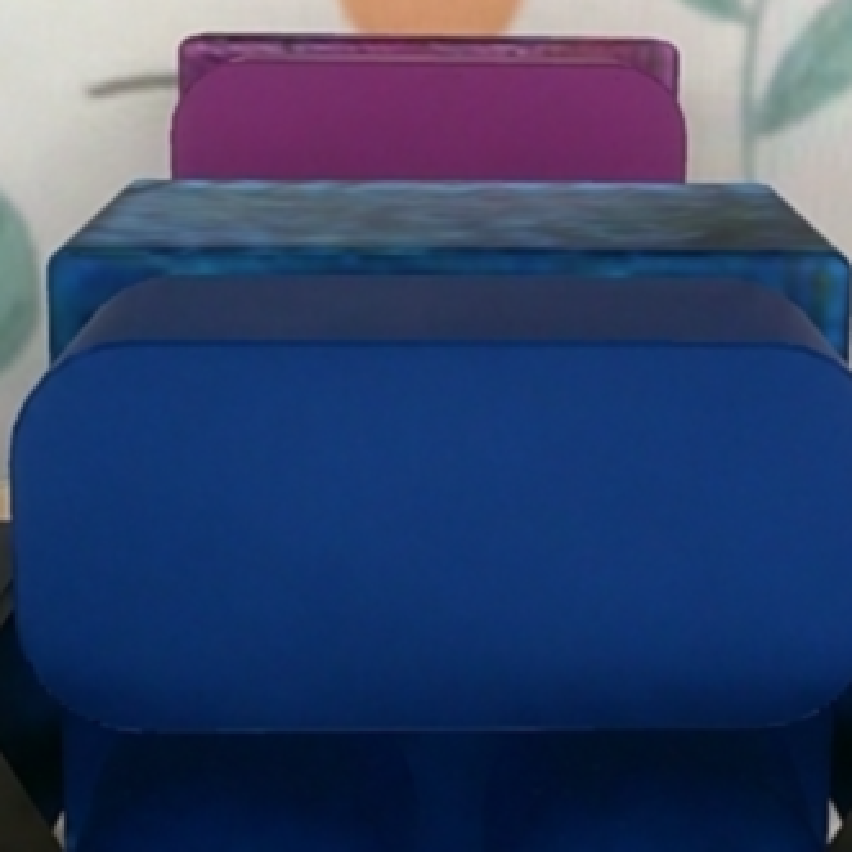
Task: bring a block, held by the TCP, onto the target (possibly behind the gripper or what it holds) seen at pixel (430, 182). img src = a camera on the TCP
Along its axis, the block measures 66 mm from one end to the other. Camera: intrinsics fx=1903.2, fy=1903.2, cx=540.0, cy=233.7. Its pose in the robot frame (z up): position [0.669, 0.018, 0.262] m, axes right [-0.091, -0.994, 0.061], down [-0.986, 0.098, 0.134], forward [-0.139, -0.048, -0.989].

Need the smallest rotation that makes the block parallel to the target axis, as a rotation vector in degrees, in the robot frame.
[1, 2, 0]
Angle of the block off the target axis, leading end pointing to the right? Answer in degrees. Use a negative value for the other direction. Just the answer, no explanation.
+1
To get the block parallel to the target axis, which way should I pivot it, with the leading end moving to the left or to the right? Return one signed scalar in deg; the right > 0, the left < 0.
-1
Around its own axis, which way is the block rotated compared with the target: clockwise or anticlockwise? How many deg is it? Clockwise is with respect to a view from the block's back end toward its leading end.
0°
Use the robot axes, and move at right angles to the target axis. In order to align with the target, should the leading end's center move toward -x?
No
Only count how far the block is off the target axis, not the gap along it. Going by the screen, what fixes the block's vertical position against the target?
Bring it higher
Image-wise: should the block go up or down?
Up
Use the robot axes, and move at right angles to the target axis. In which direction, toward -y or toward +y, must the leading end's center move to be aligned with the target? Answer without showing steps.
-y
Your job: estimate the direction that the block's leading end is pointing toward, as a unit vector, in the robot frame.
[0.04, -0.02, -1.00]
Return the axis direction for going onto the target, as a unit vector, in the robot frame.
[0.00, 0.00, -1.00]
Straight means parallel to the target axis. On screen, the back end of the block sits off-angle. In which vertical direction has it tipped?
Down
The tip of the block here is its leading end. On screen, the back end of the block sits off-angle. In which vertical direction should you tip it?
Up
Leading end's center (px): [451, 495]
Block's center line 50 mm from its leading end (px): [452, 712]
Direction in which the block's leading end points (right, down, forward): [-0.05, -0.18, 0.98]
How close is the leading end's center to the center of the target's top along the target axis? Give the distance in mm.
Hard to tell from nearly end-on: probably 28 to 50 mm. A look from the side would help.
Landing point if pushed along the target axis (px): [447, 416]
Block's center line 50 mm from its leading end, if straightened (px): [460, 683]
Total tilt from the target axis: 3°
